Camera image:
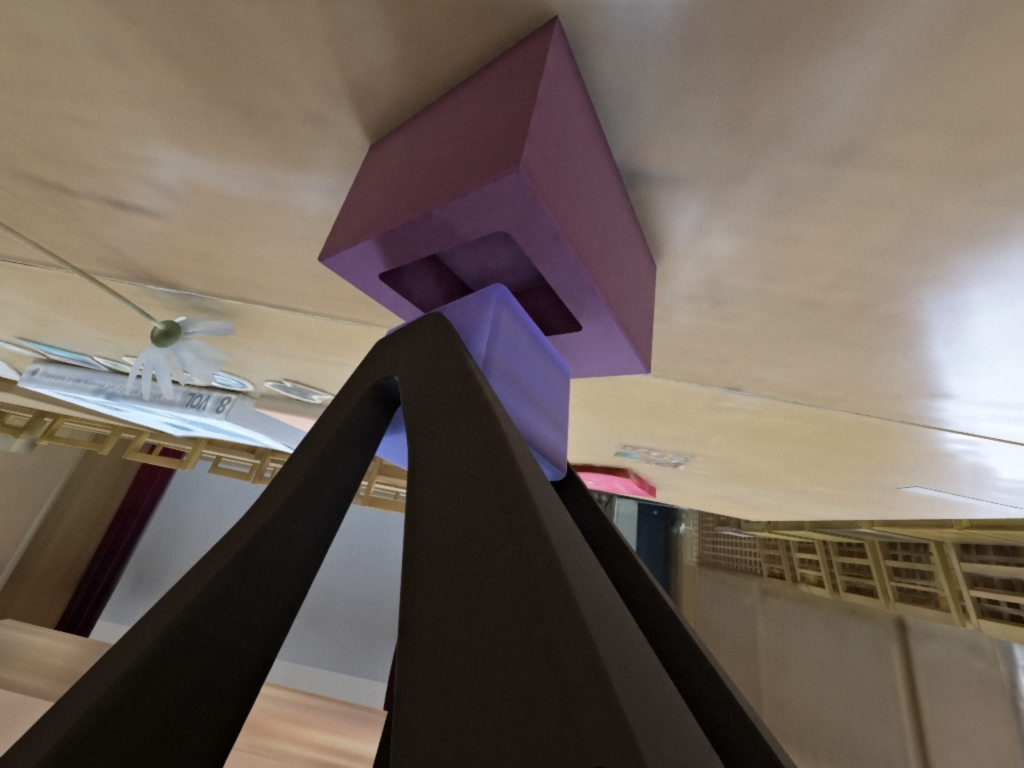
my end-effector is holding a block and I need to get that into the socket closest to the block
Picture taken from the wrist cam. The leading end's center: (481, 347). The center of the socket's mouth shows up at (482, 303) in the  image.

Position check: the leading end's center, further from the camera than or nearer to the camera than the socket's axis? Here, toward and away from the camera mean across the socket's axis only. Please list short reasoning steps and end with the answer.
Leading end at (481, 347), socket at (482, 303)
Gap along the axis ≈ 8.1 mm
Pushed straight in, it lands at (489, 315)
Its miss has a component of 9.8 px further from the camera
Scale that way ≈ 2.38 px/mm
Offset = 9.8 / 2.38 = 4.1 mm
So: Further
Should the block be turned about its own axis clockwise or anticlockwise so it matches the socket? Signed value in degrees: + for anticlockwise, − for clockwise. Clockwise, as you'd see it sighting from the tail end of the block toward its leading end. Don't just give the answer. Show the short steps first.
Across its leading end, its midline runs from (431, 364) to (542, 327)
Matched to the socket, that would run from (430, 363) to (543, 328)
So it's rolled about 1° anticlockwise
So: -1
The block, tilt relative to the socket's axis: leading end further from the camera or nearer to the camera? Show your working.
If it were straight, the block would be seen about 65° from end-on
It's seen about 52° from end-on
Its tail end leans 65 - 52 = 13° nearer to the camera, so its leading end points further from the camera
So: Further
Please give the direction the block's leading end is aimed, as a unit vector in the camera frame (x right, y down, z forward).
[0.12, -0.83, 0.54]
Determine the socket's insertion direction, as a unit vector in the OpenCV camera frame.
[0.19, -0.92, 0.35]
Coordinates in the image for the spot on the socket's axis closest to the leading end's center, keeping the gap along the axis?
(474, 337)
